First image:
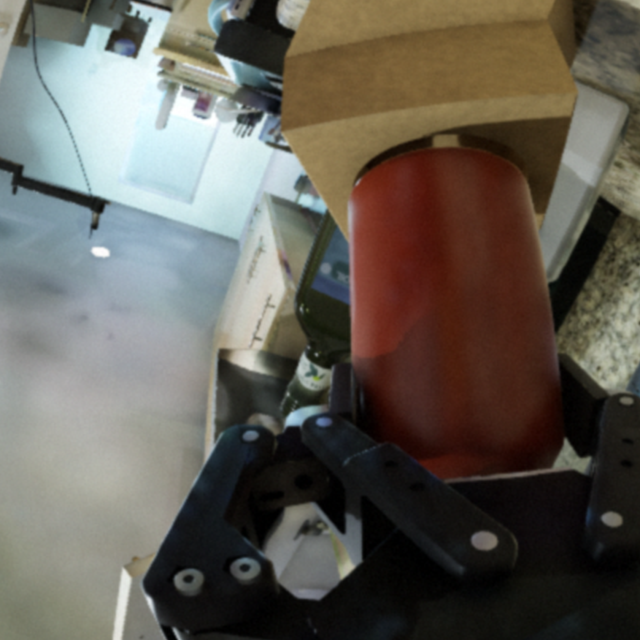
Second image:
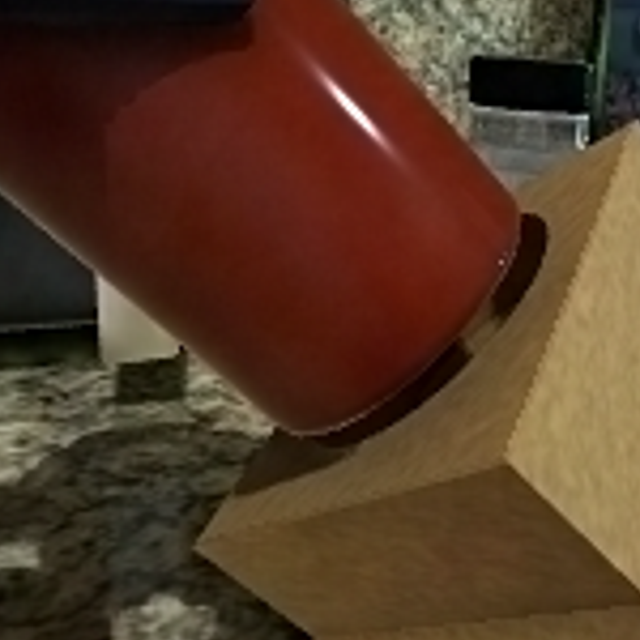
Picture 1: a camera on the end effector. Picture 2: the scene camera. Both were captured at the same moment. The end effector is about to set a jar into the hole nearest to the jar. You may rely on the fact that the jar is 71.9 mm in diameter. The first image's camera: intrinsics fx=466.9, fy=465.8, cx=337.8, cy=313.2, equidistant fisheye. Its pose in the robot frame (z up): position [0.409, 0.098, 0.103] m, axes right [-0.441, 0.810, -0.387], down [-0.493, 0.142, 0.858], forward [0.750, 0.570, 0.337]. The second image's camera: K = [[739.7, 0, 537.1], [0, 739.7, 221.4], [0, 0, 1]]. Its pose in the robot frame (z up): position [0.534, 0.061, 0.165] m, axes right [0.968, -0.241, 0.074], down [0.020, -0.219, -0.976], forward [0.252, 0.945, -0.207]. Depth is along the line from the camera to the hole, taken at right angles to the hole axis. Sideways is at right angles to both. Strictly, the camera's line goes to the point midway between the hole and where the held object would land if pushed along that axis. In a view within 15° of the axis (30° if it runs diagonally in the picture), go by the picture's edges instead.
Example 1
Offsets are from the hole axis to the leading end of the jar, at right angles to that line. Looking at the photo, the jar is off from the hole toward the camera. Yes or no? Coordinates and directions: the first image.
Yes

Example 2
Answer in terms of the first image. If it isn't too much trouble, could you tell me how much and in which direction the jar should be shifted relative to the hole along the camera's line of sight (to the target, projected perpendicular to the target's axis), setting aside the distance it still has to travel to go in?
4 mm away from the camera

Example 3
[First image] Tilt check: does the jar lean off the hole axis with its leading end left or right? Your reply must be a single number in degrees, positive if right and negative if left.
0

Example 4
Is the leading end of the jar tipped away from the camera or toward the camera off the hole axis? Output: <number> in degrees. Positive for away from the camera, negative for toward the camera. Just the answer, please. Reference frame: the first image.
+1
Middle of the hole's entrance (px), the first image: [441, 188]
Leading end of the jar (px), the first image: [438, 195]
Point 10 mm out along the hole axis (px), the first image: [444, 209]
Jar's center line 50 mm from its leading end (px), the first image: [451, 315]
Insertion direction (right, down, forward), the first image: [-0.03, -0.96, 0.28]
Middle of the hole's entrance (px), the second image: [427, 319]
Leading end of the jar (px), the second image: [408, 313]
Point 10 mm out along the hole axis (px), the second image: [399, 290]
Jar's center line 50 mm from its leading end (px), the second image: [245, 152]
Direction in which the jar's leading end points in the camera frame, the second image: [0.61, 0.71, 0.34]
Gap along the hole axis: 6 mm
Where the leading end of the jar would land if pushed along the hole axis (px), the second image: [424, 330]
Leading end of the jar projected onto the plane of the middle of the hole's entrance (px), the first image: [436, 183]
